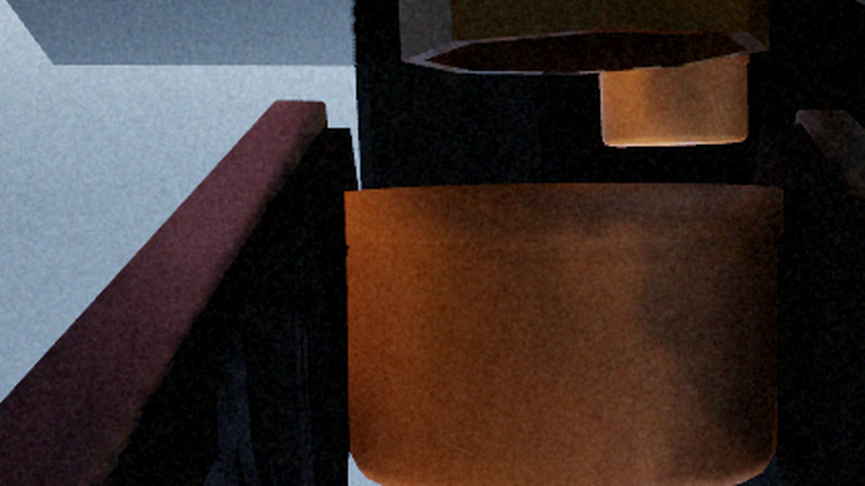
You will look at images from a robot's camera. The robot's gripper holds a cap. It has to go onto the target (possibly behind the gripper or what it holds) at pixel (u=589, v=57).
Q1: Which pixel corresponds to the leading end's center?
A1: (560, 193)
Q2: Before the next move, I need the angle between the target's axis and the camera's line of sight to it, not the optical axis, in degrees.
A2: 84.0 degrees
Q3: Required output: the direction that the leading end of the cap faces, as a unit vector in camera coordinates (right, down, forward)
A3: [-0.01, -1.00, -0.03]
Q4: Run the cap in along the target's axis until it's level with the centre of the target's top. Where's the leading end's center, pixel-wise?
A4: (555, 58)
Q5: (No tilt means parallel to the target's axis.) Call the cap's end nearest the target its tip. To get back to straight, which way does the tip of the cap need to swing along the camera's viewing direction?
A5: Toward the camera
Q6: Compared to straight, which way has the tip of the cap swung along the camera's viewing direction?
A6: Away from the camera
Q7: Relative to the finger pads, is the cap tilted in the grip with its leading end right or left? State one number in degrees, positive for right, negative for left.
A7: -1.5
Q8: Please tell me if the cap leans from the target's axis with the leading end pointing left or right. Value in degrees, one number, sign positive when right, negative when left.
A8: 1.2
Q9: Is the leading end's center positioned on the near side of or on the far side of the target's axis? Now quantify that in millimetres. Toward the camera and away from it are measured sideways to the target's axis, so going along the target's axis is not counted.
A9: far side, 0.3 mm
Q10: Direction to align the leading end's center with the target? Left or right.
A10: right
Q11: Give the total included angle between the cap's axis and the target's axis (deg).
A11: 3.5 degrees
